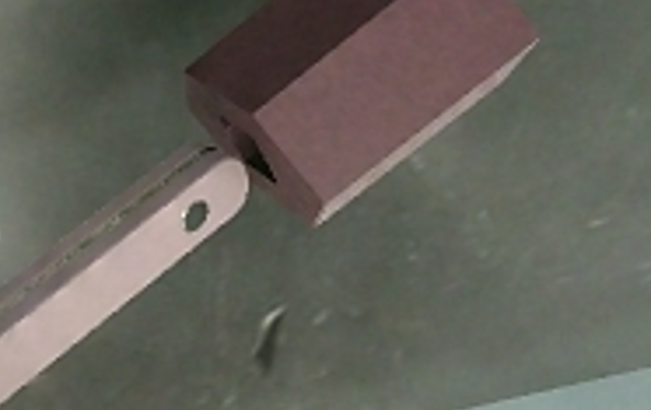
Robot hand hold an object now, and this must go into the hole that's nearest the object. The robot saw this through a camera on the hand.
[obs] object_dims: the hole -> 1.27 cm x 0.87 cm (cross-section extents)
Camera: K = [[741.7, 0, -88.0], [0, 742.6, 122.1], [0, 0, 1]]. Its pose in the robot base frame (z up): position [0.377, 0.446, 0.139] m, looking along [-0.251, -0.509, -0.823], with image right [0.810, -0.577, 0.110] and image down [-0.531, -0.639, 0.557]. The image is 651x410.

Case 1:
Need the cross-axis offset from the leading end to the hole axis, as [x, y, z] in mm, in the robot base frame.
[0.0, -0.2, 0.0]
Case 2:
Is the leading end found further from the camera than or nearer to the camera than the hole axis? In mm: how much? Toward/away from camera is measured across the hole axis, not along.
Can't tell exactly from this view: probably between 6.0 mm nearer and 4.0 mm further. A closer look or another angle would help.
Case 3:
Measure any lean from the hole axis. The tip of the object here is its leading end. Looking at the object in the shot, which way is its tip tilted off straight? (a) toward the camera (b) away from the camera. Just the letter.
b
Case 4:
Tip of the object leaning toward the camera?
No
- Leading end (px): [230, 163]
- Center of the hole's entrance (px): [248, 150]
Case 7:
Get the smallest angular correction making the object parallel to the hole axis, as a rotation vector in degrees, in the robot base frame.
[2, -10, 11]
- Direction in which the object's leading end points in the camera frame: [0.80, -0.57, 0.17]
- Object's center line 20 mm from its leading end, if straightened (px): [130, 242]
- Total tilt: 15 degrees
